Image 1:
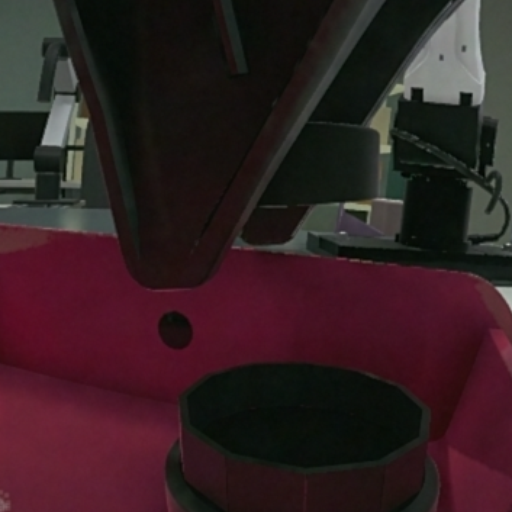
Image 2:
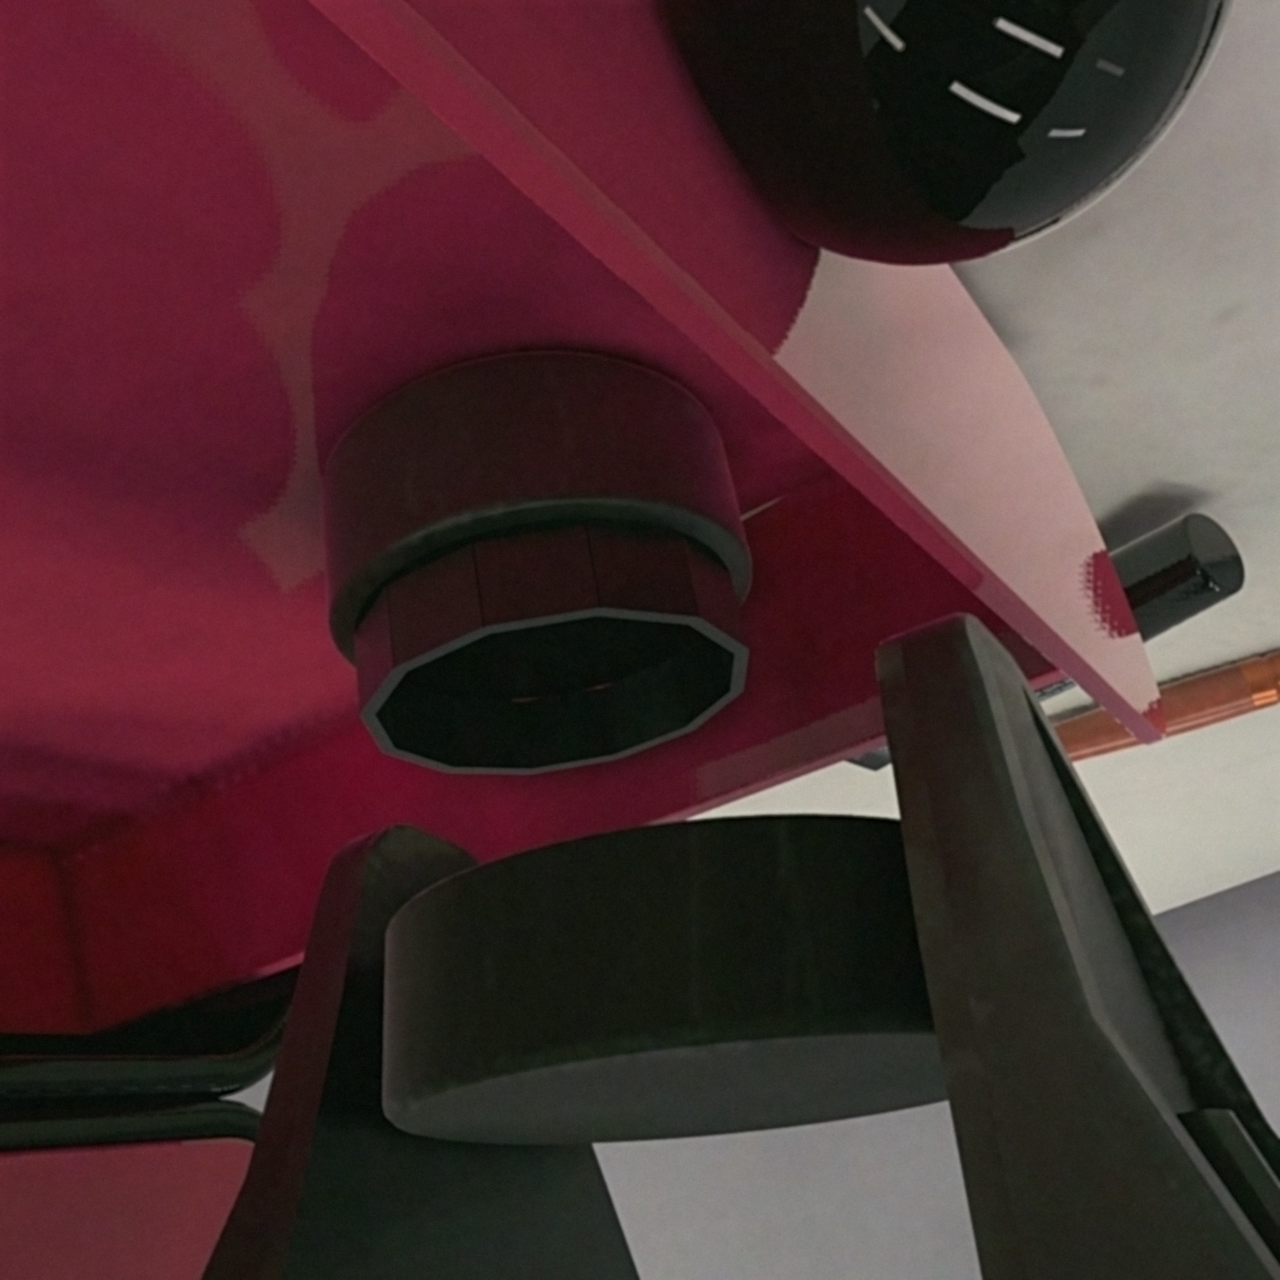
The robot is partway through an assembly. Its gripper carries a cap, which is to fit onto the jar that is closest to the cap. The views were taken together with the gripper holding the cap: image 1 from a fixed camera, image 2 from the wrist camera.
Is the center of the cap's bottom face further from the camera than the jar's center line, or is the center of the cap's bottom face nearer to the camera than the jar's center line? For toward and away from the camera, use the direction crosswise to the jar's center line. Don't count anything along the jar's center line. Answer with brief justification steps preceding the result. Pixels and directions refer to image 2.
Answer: Image 2: leading end at (702, 919), jar at (560, 702)
Image 1: leading end at (256, 199), jar at (305, 404)
Let g be the gap along the axis, d the offset away from image 2's camera, and s the offset to the right in image 2
s ≈ 9.1 mm
In image 2 it looks 18.1 mm out along the axis: 0.92 g + 0.39 d - 0.02 s = 18.1
In image 1 it looks -12.5 mm across the axis (right is positive): 0.74 d + 0.68 s = -12.5
Solving: g = 30.6 mm, d = -25.3 mm
=> Nearer
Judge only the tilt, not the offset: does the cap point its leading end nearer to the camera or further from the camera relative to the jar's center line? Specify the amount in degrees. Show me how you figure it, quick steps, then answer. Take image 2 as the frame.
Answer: If it were straight, the cap would be seen about 78° from end-on
It's seen about 75° from end-on
Its rear end leans 78 - 75 = 3° nearer to the camera, so its leading end points further from the camera
=> Further, 3°
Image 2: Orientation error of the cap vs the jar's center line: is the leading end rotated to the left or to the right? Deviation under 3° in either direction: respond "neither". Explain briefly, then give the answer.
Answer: Leading end at (702, 919)
10 mm back along its center line: (716, 1054)
If it were straight, that would be at (728, 1054)
The difference has a component of 12.2 px to the left
At about 13.7 px/mm, that's 12.2 / 13.7 = 0.9 mm
Its rear end leans asin(0.9 / 10) = 5° that way, so its leading end points to the right
=> Right
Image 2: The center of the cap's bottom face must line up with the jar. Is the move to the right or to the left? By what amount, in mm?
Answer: Left, 9.1 mm
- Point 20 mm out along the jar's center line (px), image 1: (313, 283)
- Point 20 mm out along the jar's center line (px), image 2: (589, 885)
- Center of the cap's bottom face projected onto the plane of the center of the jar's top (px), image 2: (634, 574)
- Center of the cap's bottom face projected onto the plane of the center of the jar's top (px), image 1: (247, 351)
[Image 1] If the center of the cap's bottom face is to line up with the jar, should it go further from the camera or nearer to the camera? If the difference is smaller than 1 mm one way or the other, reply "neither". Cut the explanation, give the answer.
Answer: Nearer
